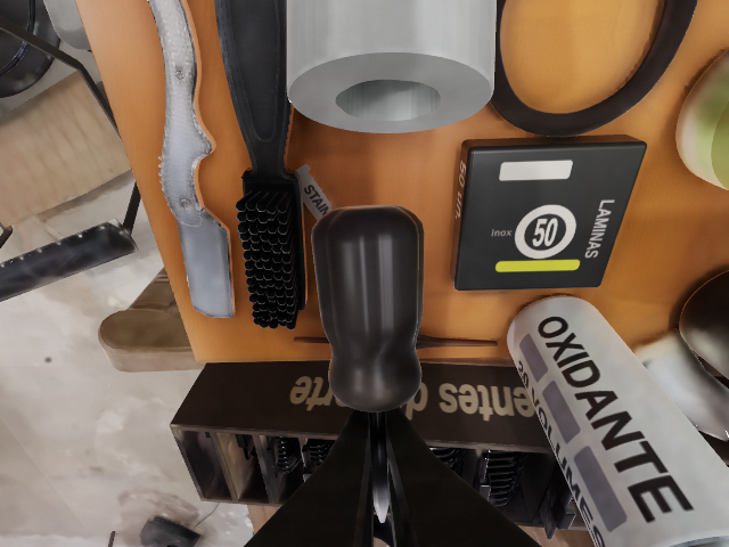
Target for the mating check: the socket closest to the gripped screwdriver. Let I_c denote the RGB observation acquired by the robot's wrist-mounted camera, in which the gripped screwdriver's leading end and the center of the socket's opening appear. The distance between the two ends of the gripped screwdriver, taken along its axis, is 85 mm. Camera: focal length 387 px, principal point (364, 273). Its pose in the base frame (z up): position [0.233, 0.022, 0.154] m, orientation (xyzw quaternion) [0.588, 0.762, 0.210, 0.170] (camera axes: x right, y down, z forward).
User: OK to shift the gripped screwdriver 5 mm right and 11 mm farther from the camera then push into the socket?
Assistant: No. Tilt the gripped screwdriver's tail end 3° left and 10° closer to the camera, pivoting on its leading end. Then make that move, and slide it straight in.

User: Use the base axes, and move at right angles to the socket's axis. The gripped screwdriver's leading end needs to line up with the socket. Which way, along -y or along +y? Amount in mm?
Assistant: 6 mm +y

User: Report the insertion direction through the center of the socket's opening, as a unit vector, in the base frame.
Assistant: [-0.85, -0.21, -0.48]

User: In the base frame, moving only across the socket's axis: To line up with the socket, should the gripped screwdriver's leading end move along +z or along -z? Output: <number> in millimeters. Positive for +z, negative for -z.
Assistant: -10

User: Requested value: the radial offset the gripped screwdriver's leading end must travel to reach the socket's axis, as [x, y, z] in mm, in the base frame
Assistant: [3.8, 6.3, -9.7]
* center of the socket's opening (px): (388, 102)
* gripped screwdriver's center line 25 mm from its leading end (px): (371, 312)
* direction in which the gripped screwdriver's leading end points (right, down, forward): [-0.05, -0.97, -0.22]

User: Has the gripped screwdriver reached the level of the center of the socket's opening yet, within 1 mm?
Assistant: no
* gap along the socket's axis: 27 mm
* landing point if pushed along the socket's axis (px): (367, 83)
